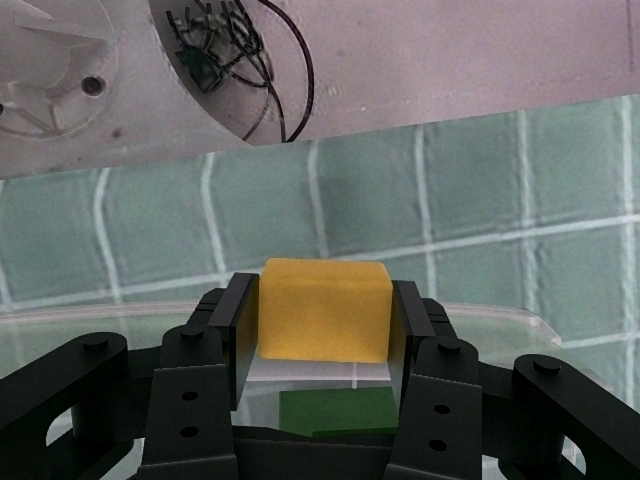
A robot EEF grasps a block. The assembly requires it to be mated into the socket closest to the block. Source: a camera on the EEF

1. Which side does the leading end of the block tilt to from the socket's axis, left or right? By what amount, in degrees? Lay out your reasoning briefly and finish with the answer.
Leading end at [322, 347]
20 mm back along its center line: [325, 281]
If it were straight, that would be at [321, 281]
The difference has a component of 3.8 px right
At about 3.48 px/mm, that's 3.8 / 3.48 = 1.1 mm
Its tail end leans asin(1.1 / 20) = 3° that way, so its leading end points left
Answer: 3 degrees left
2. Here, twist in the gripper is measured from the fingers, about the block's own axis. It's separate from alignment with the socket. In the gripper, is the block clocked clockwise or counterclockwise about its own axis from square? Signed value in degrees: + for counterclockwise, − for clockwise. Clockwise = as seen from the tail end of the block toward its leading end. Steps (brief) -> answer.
Across its leading end, its midline runs from [261, 344] to [383, 349]
Square in the fingers, that would run from [261, 344] to [383, 350]
So it's rolled about 1° counterclockwise
Answer: 1
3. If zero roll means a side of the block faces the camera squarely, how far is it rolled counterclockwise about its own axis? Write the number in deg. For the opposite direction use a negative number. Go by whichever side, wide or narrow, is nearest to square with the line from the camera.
1
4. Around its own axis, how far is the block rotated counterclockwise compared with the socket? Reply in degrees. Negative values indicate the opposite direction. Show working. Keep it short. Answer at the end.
Across its leading end, its midline runs from [261, 344] to [383, 349]
Matched to the socket, that would run from [261, 346] to [382, 347]
So it's rolled about 4° clockwise
Answer: -4
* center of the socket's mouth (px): [373, 448]
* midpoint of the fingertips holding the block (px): [322, 315]
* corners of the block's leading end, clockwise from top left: [265, 330], [379, 335], [387, 365], [257, 360]
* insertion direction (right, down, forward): [0.01, 0.98, 0.19]
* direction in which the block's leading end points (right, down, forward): [-0.04, 0.98, 0.20]
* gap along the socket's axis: 32.6 mm
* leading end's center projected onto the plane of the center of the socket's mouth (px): [323, 447]
